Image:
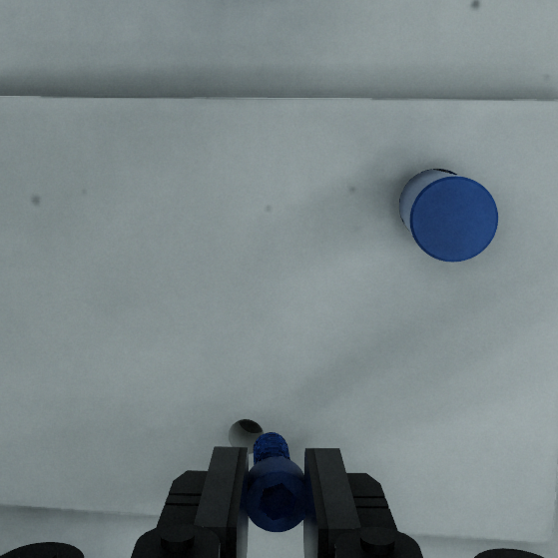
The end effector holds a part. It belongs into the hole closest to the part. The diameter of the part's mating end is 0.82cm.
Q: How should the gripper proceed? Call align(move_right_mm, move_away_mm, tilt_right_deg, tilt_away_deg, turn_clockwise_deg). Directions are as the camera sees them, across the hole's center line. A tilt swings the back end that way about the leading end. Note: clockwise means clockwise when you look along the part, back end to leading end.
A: align(-6.5, 4.8, -9, 4, 0)

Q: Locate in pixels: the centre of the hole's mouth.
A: [246, 436]

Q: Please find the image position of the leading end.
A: [270, 449]

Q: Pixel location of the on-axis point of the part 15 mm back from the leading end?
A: [273, 476]

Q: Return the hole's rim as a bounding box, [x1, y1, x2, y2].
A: [228, 419, 263, 453]

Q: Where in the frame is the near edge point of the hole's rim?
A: [251, 420]

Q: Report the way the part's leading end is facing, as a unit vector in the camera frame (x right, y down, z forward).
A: [-0.05, -0.13, 0.99]

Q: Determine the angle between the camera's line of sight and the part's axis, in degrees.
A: 22°

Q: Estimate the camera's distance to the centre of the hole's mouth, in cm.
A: 19.5 cm

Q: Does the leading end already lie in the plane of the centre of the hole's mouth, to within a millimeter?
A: no

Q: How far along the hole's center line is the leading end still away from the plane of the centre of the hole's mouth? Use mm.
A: 12.9 mm

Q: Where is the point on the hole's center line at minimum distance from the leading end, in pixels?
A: [237, 457]

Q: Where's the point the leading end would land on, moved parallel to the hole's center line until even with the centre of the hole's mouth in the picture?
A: [276, 428]
